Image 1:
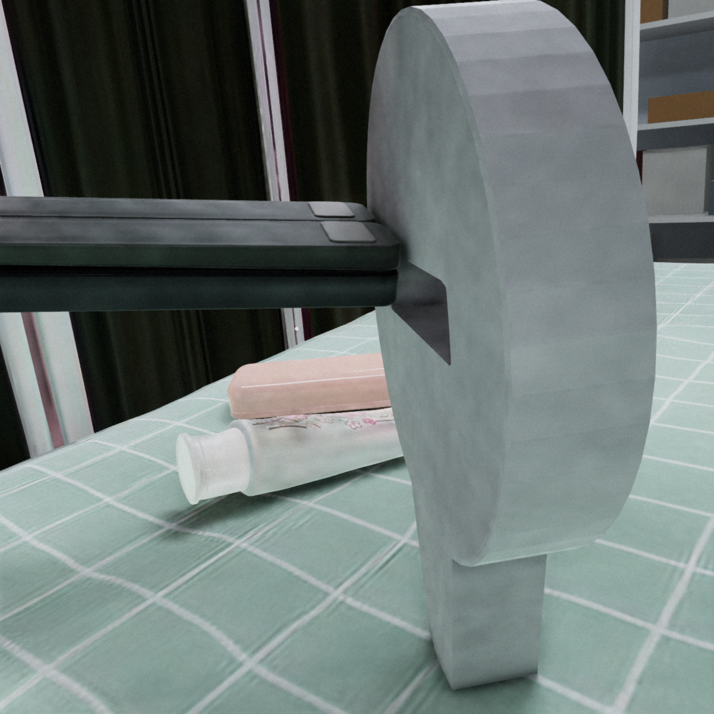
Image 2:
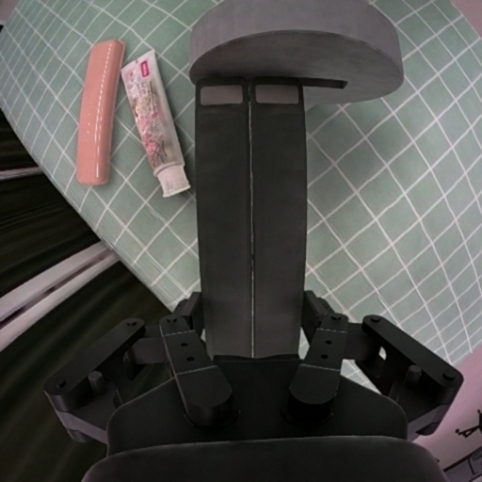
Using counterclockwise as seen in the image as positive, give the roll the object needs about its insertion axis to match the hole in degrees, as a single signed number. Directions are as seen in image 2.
8

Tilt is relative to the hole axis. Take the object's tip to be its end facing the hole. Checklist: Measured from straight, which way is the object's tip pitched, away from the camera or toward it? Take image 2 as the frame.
The tip is pitched 7° away from the camera.

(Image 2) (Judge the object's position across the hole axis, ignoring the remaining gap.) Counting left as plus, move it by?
-28.6 mm

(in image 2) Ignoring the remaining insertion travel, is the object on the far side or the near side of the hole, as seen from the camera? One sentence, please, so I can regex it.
It is on the near side.

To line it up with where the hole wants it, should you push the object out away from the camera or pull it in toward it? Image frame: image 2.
Push out
